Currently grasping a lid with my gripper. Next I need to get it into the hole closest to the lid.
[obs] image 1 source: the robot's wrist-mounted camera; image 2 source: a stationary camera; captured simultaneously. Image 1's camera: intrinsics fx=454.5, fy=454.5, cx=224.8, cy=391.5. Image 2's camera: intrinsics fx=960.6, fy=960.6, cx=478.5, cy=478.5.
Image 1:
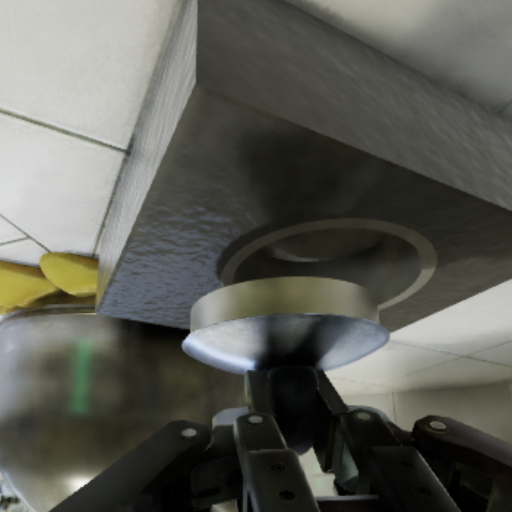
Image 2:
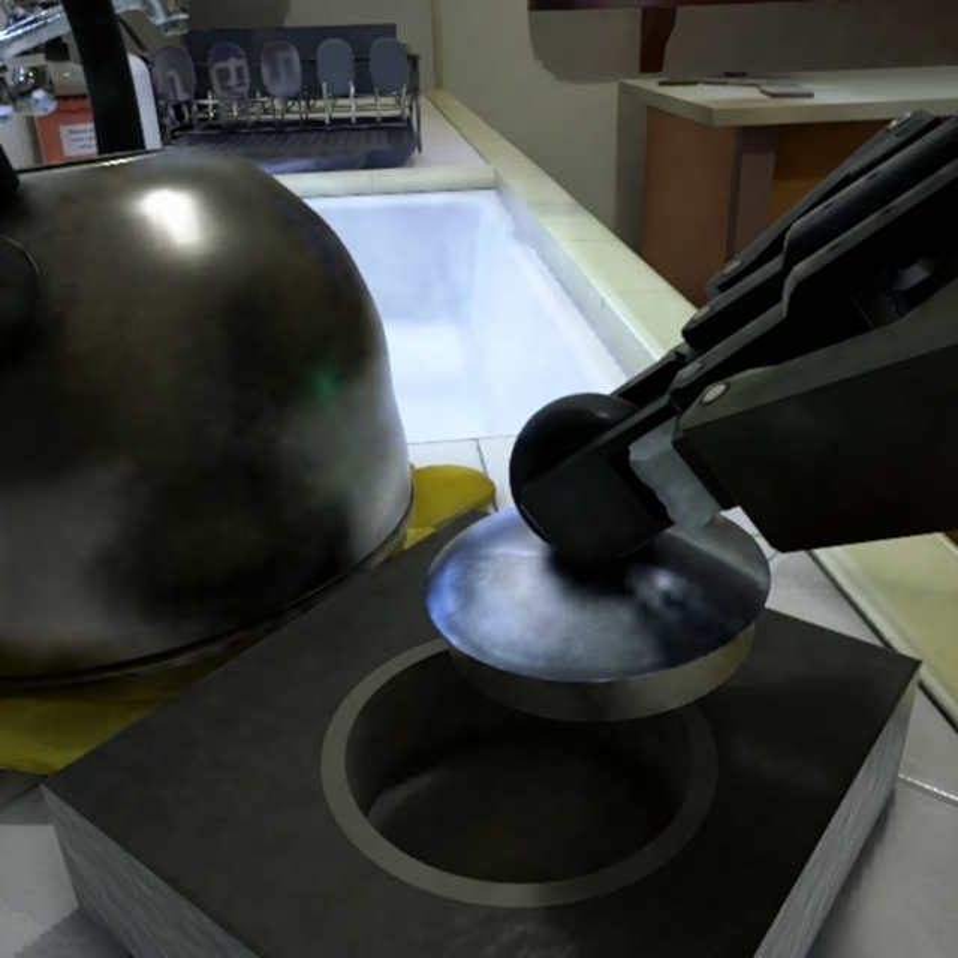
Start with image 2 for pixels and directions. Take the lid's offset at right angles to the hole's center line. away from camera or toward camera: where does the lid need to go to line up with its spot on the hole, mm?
toward camera, 17 mm

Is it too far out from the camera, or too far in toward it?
Too far out from the camera, 17 mm.

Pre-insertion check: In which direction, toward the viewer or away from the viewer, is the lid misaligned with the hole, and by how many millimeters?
Away from the viewer, 17 mm

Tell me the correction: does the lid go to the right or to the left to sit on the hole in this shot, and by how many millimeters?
To the left, 17 millimeters

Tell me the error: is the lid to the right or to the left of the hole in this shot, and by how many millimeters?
To the right, 17 millimeters

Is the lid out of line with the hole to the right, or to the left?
right

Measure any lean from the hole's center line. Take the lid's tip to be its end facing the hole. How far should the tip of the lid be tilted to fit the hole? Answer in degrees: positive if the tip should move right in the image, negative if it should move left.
-5°
